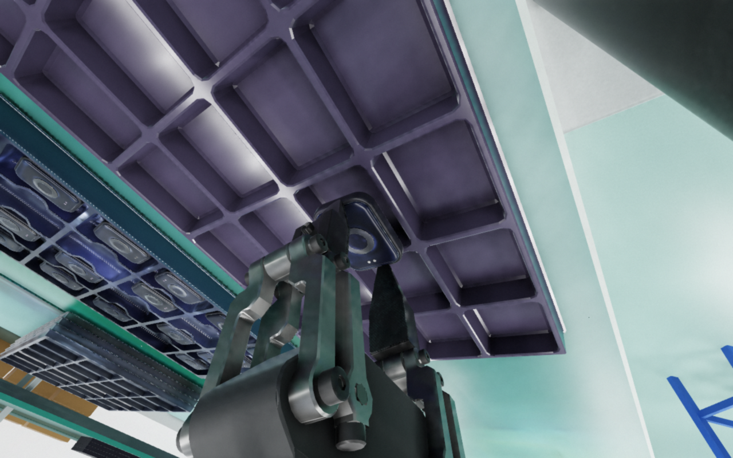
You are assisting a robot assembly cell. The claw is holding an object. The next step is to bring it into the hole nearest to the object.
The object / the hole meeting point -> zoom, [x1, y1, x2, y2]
[230, 100, 520, 390]
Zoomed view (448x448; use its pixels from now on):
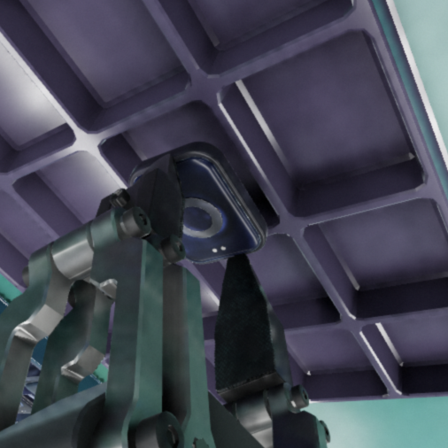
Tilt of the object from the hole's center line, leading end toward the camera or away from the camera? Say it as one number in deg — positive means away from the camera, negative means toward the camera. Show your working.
If it were straight, the object would be seen about 44° from end-on
It's seen about 43° from end-on
Its back end leans 44 - 43 = 1° toward the camera, so its leading end points away from the camera
=> 1
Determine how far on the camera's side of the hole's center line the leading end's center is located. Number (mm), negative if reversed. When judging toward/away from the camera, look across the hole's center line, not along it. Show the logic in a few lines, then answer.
Leading end at (202, 200), hole at (189, 185)
Gap along the axis ≈ 17.0 mm
Pushed straight in, it lands at (212, 174)
Its miss has a component of 18.6 px toward the camera
Scale that way ≈ 1.78 px/mm
Offset = 18.6 / 1.78 = 10.4 mm
=> 10.4
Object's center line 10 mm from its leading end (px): (196, 218)
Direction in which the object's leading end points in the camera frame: [0.20, -0.64, 0.74]
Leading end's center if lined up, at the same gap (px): (178, 211)
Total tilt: 2°
